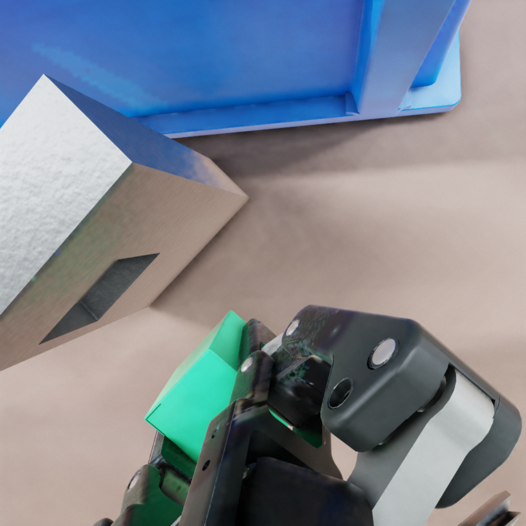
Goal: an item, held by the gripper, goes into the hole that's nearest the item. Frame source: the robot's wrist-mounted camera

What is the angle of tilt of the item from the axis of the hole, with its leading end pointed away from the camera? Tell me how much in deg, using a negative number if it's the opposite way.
-6
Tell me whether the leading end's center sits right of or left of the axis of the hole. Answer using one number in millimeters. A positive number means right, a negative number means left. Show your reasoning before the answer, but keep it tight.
Leading end at (190, 360), hole at (104, 294)
Gap along the axis ≈ 37.1 mm
Pushed straight in, it lands at (117, 286)
Its miss has a component of 14.7 px right
Scale that way ≈ 2.94 px/mm
Offset = 14.7 / 2.94 = 5.0 mm
Final answer: 5.0
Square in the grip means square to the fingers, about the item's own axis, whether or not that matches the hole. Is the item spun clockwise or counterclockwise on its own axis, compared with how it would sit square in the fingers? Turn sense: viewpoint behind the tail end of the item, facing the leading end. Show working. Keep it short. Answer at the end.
Across its leading end, its midline runs from (160, 392) to (221, 326)
Square in the fingers, that would run from (159, 394) to (222, 324)
So it's rolled about 6° counterclockwise
Final answer: counterclockwise
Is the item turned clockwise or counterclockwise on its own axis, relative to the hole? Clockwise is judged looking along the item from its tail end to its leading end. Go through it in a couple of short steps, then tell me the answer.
Across its leading end, its midline runs from (160, 392) to (221, 326)
Matched to the hole, that would run from (159, 394) to (222, 324)
So it's rolled about 6° counterclockwise
Final answer: counterclockwise
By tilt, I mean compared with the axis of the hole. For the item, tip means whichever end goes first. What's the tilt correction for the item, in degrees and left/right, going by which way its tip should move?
5° right
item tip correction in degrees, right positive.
5
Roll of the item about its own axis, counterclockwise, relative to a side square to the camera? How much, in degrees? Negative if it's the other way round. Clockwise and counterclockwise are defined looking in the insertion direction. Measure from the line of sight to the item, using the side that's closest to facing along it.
30
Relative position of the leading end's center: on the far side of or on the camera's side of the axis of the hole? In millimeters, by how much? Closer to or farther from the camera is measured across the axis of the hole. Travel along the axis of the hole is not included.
far side, 3.0 mm
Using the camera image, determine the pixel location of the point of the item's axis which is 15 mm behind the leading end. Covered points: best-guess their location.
(222, 387)
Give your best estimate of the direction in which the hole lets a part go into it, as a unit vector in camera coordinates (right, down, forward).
[-0.71, -0.70, 0.05]
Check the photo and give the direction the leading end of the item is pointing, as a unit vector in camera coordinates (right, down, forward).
[-0.75, -0.66, -0.07]
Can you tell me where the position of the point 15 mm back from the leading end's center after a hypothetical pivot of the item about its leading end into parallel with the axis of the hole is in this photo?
(219, 390)
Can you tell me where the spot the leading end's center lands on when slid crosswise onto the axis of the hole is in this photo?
(179, 370)
